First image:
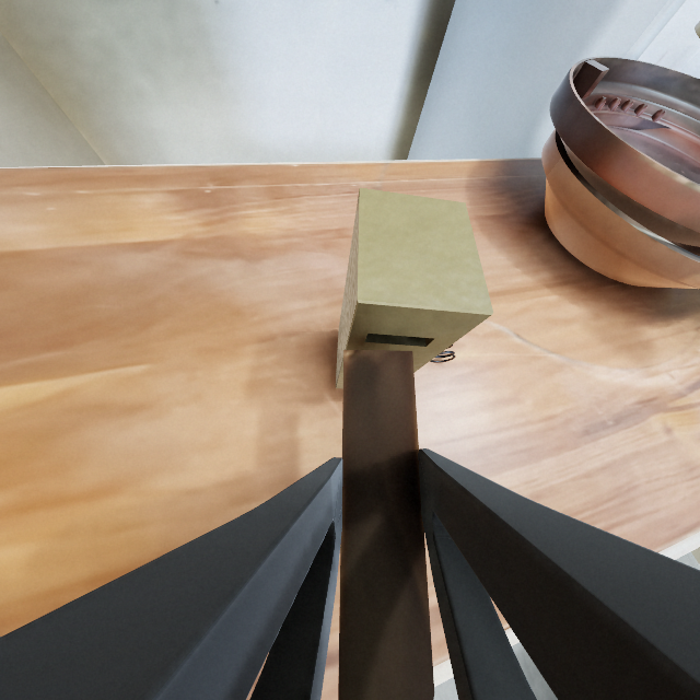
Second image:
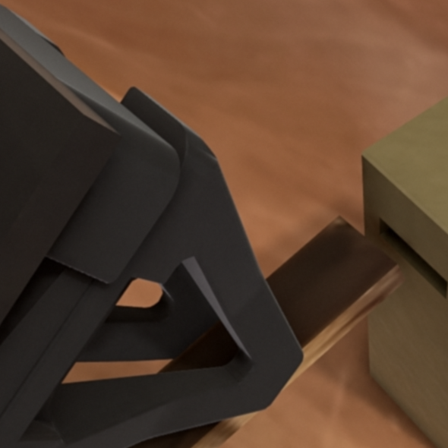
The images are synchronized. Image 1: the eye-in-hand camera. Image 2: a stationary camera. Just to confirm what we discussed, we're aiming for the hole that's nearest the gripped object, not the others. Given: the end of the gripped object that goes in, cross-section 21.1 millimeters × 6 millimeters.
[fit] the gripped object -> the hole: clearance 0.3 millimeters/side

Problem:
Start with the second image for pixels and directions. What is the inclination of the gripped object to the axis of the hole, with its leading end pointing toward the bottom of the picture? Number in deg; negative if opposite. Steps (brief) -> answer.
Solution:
Leading end at (372,246)
50 mm back along its center line: (196,400)
If it were straight, that would be at (179,374)
The difference has a component of 30.1 px toward the bottom of the picture
At about 4.81 px/mm, that's 30.1 / 4.81 = 6.3 mm
Its back end leans asin(6.3 / 50) = 7° that way, so its leading end points toward the top of the picture
Answer: -7
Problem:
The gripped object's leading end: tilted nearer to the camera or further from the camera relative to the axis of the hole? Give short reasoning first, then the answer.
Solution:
If it were straight, the gripped object would be seen about 69° from end-on
It's seen about 78° from end-on
Its back end leans 78 - 69 = 9° further from the camera, so its leading end points nearer to the camera
Answer: Nearer
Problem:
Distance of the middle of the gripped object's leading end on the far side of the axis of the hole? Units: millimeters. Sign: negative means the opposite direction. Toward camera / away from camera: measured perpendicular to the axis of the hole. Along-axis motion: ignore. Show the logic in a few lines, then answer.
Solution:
The second image: leading end at (372,246), hole at (412,257)
The first image: leading end at (377,351), hole at (398,340)
Let g be the gap along the axis, d the offset away from the second image's camera, and s the offset downward in the second image
s ≈ -6.7 mm
In the second image it looks 5.4 mm out along the axis: 0.93 g + 0.37 d + 0.01 s = 5.4
In the first image it looks -6.8 mm across the axis (right is positive): -0.74 d + 0.67 s = -6.8
Solving: g = 4.6 mm, d = 3.1 mm
Answer: 3.1
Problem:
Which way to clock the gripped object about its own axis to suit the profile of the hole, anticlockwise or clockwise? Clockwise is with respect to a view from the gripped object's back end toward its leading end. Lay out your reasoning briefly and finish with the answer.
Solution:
Across its leading end, its midline runs from (343,223) to (403,270)
Matched to the hole, that would run from (341,217) to (406,276)
So it's rolled about 12° anticlockwise
Answer: Clockwise
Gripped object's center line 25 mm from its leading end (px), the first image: (379,435)
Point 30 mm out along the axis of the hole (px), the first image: (404,438)
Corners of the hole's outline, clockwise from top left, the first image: (368,333), (435,338), (426,346), (364,342)
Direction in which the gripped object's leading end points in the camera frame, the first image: [0.01, -0.98, 0.20]
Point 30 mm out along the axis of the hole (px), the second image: (298,334)
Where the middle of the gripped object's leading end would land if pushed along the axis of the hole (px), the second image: (389,234)
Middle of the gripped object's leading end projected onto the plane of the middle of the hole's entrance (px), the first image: (377,338)
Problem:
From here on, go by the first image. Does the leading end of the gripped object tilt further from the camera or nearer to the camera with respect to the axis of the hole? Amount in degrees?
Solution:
11° nearer
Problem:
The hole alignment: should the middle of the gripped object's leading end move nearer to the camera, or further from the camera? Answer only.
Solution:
Further
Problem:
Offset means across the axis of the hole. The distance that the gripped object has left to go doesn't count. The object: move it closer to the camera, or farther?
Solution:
Farther
